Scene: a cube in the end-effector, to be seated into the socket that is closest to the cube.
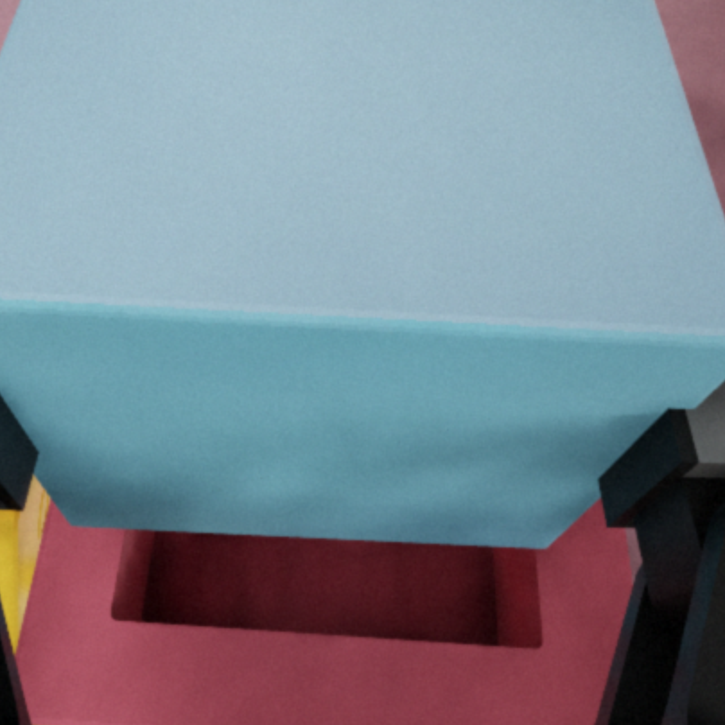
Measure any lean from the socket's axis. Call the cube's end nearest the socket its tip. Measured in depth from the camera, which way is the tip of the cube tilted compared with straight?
Toward the camera

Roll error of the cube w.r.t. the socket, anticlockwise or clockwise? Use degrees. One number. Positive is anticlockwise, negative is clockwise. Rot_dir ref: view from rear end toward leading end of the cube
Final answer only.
1

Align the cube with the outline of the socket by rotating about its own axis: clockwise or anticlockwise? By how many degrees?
Clockwise, 1°

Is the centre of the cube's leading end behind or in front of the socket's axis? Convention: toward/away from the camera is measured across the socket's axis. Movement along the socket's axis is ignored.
Behind

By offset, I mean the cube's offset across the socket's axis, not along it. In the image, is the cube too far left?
Yes

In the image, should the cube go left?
No

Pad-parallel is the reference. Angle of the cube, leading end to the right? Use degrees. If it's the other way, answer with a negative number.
0

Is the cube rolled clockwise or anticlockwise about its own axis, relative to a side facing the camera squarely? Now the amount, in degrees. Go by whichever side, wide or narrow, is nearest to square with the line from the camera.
Anticlockwise, 3°

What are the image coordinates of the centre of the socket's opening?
(336, 416)

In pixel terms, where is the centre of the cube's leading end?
(318, 321)

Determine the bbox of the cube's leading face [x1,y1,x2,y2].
[67, 150, 549, 551]

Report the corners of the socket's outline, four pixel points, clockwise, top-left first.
(176, 236), (511, 259), (543, 649), (109, 620)

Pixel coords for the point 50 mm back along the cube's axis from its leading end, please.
(334, 141)

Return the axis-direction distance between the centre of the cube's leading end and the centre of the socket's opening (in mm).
27.1 mm

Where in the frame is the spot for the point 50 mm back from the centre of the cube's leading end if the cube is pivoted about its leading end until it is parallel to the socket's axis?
(332, 165)

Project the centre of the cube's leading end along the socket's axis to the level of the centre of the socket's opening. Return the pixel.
(313, 373)

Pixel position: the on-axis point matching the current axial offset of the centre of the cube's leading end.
(344, 369)
